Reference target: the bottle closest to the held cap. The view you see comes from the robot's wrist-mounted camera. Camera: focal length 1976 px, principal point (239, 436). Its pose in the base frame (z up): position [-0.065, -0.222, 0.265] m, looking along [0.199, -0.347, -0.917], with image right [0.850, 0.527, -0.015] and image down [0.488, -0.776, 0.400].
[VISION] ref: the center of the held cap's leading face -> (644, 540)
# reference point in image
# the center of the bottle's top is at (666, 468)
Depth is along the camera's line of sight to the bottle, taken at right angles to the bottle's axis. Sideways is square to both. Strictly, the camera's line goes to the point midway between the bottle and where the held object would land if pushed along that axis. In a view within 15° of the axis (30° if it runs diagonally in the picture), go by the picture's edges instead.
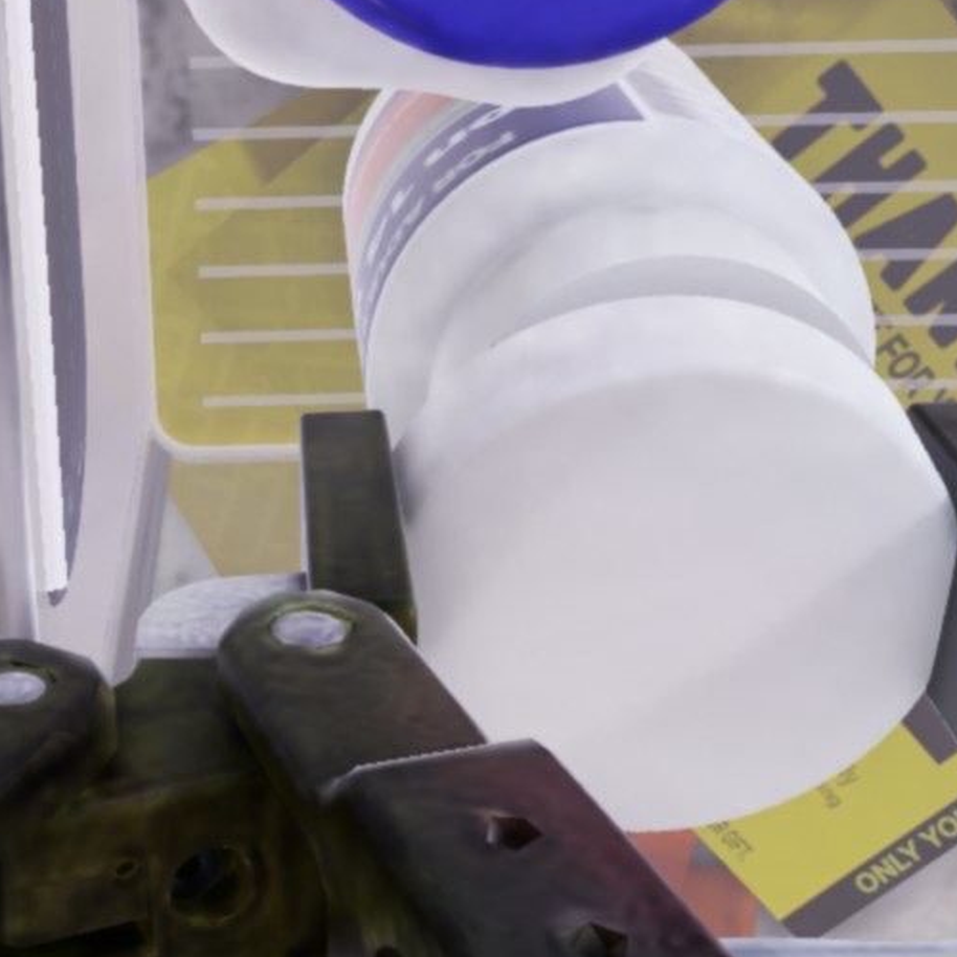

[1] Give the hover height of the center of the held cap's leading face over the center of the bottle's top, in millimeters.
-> 16.1 mm
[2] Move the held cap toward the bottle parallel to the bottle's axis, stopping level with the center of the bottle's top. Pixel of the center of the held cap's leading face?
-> (613, 461)
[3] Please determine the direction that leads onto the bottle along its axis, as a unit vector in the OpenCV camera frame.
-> [0.01, -0.40, 0.92]
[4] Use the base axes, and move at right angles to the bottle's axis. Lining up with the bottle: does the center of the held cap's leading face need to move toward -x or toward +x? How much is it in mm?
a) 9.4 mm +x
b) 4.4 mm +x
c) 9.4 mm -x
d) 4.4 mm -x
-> b
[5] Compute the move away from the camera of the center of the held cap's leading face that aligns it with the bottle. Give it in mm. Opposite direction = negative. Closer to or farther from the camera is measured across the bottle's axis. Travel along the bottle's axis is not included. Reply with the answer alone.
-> 2.6
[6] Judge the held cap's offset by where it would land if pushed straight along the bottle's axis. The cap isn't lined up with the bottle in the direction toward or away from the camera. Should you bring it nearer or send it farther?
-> Farther
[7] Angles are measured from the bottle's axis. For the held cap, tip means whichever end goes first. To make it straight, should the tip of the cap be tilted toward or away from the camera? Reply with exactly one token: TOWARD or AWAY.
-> AWAY
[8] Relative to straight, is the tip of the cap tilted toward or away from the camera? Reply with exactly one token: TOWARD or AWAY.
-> TOWARD
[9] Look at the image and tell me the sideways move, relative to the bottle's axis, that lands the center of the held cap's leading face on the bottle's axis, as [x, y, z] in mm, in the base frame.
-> [4.4, 2.0, 0.0]
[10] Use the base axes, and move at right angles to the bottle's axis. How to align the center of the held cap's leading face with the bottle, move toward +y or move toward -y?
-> +y
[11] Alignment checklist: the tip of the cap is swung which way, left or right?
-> right
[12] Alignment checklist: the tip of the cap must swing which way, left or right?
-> left
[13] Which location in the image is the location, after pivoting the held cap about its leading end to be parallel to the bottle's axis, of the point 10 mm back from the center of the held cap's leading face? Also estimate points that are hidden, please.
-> (666, 597)
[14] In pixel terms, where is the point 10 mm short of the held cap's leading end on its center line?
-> (665, 612)
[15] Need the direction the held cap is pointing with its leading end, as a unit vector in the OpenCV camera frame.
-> [0.01, -0.53, 0.85]
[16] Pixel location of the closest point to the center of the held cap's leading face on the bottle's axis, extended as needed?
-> (701, 548)
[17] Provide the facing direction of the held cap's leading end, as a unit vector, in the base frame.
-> [-0.08, 0.12, -0.99]
